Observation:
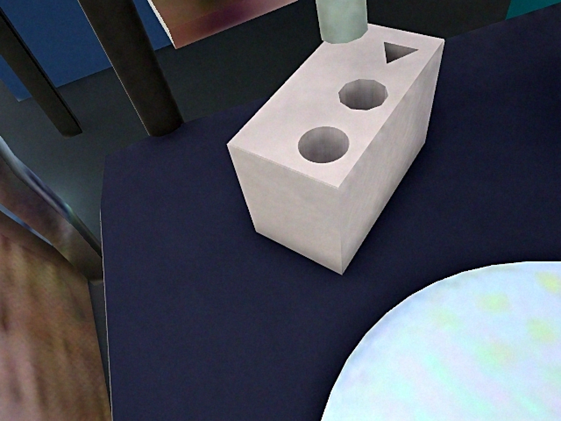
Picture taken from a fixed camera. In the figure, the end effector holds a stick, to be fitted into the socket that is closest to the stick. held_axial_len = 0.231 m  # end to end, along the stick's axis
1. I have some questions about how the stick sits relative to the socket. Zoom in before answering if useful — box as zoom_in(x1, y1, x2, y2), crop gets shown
zoom_in(270, 0, 410, 140)
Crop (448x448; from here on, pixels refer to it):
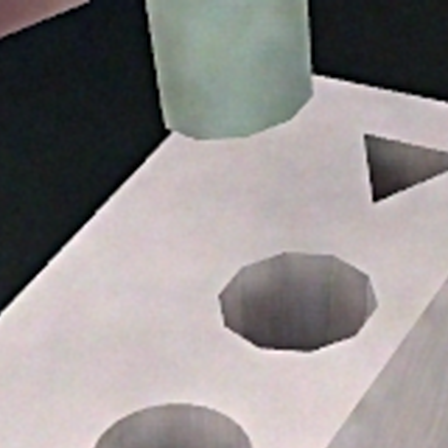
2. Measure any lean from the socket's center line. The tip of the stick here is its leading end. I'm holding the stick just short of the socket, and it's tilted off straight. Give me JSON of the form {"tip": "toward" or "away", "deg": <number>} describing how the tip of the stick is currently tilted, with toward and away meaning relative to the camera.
{"tip": "toward", "deg": 4.5}
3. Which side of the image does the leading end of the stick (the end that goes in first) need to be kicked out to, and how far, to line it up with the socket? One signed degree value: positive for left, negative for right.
4.9°
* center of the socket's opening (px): (296, 300)
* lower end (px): (235, 101)
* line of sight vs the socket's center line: 51.5°
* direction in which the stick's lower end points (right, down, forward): [0.21, 0.65, 0.73]
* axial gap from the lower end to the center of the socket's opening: 21.4 mm
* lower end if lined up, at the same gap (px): (302, 93)
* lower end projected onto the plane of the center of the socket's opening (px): (239, 305)
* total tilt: 6.7°
